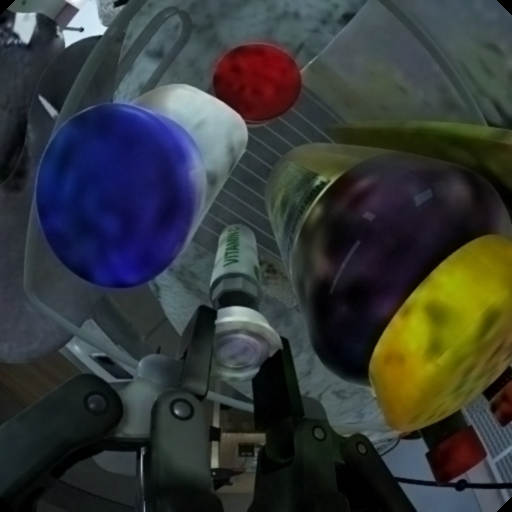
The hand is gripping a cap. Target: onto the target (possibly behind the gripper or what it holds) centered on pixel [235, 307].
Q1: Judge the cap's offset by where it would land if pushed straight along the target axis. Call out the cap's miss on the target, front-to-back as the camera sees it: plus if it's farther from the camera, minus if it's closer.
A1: -1.5 mm
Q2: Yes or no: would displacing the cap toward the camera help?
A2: No
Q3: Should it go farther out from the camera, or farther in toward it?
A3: Farther out from the camera, 1.5 mm.
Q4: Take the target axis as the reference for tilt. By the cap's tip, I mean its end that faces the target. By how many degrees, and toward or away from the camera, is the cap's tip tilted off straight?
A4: 4 degrees, away from the camera.
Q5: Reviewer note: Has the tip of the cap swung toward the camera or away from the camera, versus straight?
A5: The tip has swung 4° away from the camera.
